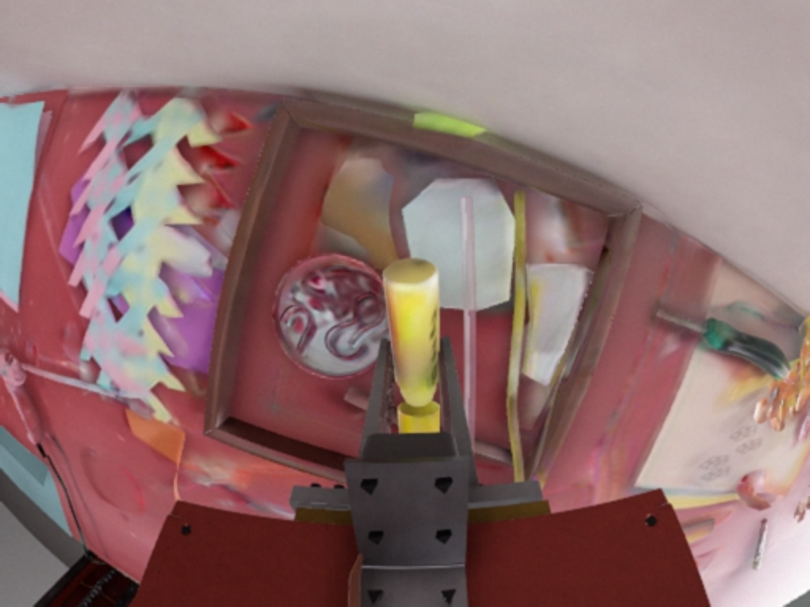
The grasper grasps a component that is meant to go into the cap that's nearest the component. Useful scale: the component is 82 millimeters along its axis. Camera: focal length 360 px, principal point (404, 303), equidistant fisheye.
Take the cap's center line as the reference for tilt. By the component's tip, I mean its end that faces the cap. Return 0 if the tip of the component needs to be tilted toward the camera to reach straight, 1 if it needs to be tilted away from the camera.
0
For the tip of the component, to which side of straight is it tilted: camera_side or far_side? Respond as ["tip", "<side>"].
["tip", "far_side"]
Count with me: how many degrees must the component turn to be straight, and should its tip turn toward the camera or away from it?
26.0 degrees, toward the camera.
